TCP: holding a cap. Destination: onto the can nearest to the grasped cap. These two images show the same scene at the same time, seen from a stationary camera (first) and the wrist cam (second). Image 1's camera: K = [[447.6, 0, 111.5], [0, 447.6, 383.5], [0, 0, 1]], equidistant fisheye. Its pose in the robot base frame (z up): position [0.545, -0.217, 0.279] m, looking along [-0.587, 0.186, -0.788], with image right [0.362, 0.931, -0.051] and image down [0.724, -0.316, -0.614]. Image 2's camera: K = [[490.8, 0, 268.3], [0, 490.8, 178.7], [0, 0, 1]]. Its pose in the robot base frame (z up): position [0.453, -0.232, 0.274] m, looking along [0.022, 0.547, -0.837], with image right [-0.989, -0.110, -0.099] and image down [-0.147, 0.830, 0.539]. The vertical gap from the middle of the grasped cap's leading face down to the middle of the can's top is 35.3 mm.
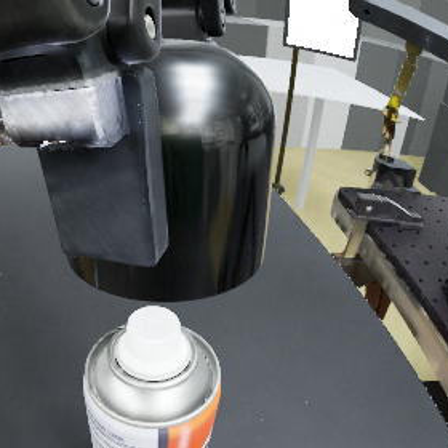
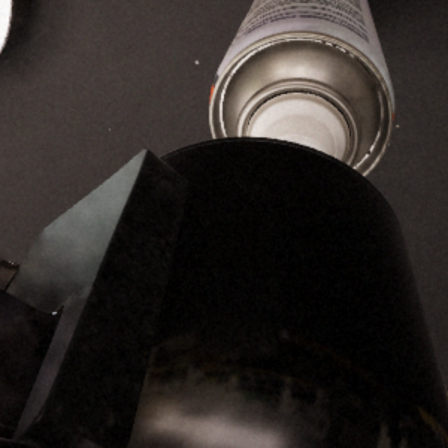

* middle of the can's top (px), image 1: [153, 322]
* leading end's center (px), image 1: [164, 241]
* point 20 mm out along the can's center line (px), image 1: [154, 274]
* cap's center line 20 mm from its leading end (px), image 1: [163, 172]
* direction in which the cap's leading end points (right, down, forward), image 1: [0.08, 0.65, 0.76]
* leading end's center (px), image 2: [252, 270]
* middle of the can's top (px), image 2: [294, 169]
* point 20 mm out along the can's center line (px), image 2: [289, 221]
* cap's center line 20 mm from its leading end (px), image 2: [242, 369]
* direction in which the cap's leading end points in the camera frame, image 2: [0.04, -0.54, 0.84]
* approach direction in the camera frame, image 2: [0.10, -0.54, 0.84]
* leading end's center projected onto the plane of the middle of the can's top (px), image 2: [271, 166]
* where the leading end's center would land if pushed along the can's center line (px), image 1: [161, 333]
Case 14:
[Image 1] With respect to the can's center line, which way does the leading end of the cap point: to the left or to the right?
right
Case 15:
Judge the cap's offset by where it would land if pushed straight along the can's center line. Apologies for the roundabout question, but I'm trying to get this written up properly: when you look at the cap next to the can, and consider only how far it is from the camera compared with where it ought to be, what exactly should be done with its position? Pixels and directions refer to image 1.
Move it farther from the camera
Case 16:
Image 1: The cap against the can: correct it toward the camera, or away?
away
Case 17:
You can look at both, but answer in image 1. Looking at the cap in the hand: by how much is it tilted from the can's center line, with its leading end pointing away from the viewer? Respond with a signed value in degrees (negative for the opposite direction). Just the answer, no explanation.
-2.6
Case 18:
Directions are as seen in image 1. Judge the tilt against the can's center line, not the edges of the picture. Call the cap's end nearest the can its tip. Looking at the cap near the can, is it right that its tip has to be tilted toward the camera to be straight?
No
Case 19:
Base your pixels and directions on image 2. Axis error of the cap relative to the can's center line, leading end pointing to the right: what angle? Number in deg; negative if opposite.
-3.3
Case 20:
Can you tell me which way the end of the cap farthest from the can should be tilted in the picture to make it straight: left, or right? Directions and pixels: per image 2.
Left
